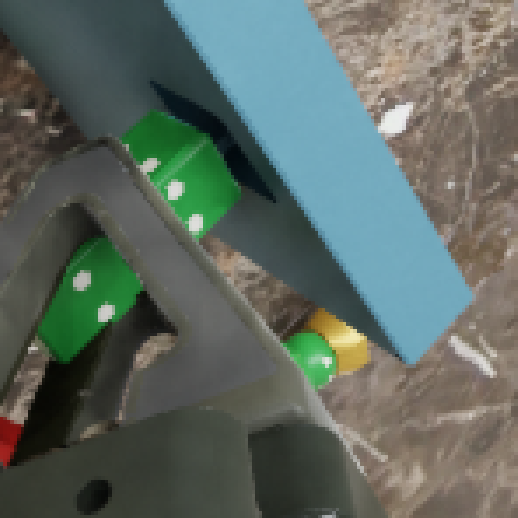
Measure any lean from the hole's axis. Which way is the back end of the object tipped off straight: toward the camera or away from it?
The back end is tipped toward the camera.
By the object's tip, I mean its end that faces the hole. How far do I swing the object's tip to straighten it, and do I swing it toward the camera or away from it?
6°, toward the camera
